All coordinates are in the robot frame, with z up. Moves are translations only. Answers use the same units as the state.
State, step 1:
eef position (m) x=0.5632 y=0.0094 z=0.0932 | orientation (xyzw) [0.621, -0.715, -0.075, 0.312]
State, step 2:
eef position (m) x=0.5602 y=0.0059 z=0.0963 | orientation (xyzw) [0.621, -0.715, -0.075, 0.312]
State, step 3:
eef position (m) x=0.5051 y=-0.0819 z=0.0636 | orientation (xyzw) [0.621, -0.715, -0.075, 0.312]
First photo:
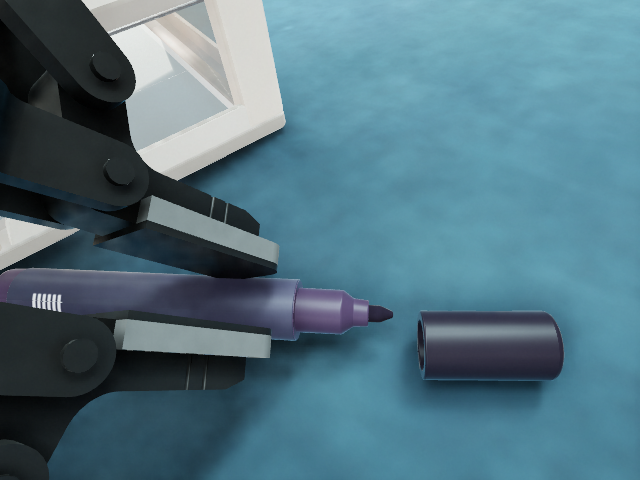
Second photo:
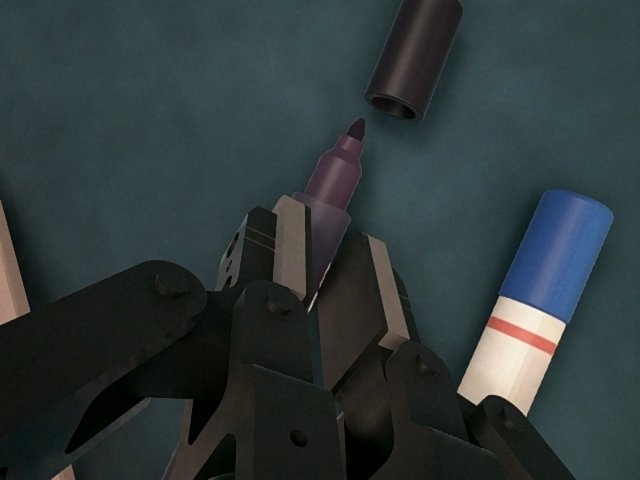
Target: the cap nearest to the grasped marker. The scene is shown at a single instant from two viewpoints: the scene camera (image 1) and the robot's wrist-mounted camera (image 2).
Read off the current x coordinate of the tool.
0.5051
